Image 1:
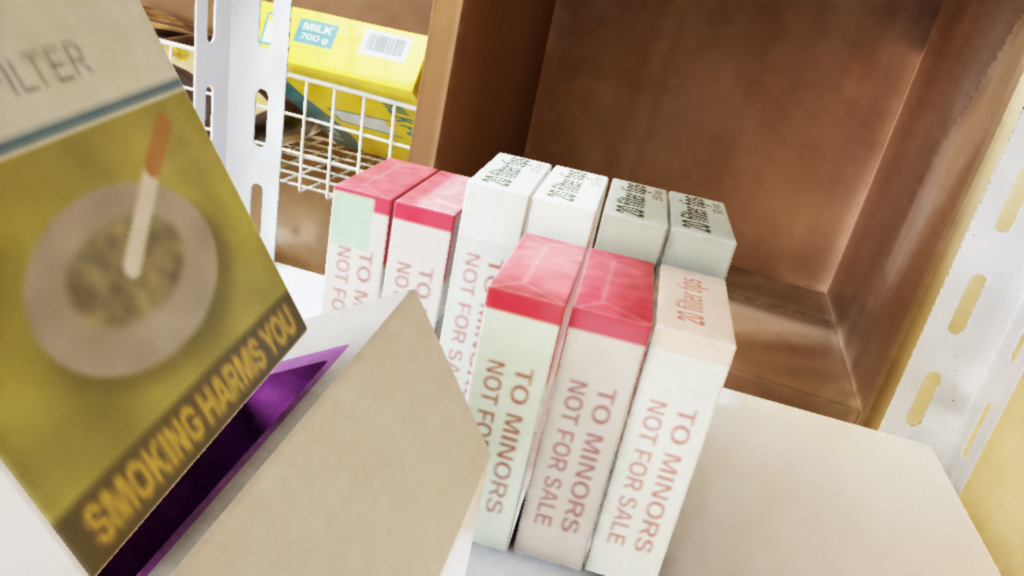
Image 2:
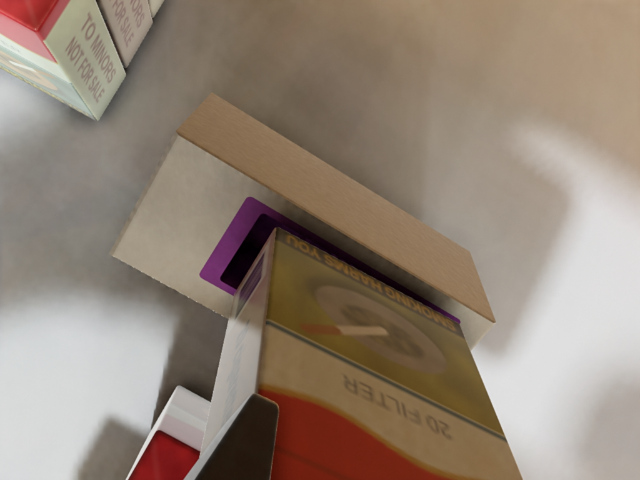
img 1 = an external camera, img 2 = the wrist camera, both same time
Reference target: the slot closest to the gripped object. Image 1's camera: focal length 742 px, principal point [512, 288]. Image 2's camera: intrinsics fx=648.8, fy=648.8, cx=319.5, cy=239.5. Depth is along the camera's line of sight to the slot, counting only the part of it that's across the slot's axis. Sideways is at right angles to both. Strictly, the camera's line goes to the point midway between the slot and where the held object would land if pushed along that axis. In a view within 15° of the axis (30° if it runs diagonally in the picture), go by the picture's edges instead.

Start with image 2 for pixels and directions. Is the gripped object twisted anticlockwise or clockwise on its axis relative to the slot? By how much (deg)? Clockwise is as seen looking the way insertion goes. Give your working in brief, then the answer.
Across its leading end, its midline runs from [253, 260] to [436, 354]
Matched to the slot, that would run from [255, 258] to [435, 356]
So it's rolled about 1° anticlockwise
So: Anticlockwise, 1°

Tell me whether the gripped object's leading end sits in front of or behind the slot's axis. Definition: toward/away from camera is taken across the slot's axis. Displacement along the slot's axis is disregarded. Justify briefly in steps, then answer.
Image 2: leading end at [348, 309], slot at [330, 298]
Image 1: leading end at [166, 439], slot at [187, 465]
Let g be the gap along the axis, d the offset away from image 2's camera, and s the offset to the right in image 2
s ≈ 4.8 mm
In image 2 it looks 2.3 mm out along the axis: 0.5 g + 0.87 d - 0.02 s = 2.3
In image 1 it looks 4.9 mm out along the axis: 0.94 g + 0.11 d - 0.32 s = 4.9
Solving: g = 7.0 mm, d = -1.3 mm
So: In front

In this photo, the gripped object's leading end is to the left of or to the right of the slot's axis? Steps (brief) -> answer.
Leading end at [348, 309], slot at [330, 298]
Gap along the axis ≈ 7.0 mm
Pushed straight in, it lands at [348, 295]
Its miss has a component of 17.9 px to the right
Scale that way ≈ 3.72 px/mm
Offset = 17.9 / 3.72 = 4.8 mm
So: Right

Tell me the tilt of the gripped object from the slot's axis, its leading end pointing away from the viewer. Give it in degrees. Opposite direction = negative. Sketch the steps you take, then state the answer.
Leading end at [348, 309]
50 mm back along its center line: [364, 443]
If it were straight, that would be at [346, 445]
The difference has a component of 2.9 px toward the viewer
At about 4.13 px/mm, that's 2.9 / 4.13 = 0.7 mm
Its tail end leans asin(0.7 / 50) = 1° that way, so its leading end points away from the viewer
So: 1
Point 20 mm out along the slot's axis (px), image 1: [119, 357]
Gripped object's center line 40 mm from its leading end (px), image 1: [7, 192]
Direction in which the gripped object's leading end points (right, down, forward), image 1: [0.33, 0.86, 0.38]
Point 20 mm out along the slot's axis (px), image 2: [328, 340]
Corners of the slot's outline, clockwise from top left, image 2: [261, 211], [442, 317], [392, 376], [218, 279]
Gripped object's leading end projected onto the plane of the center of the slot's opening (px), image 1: [190, 476]
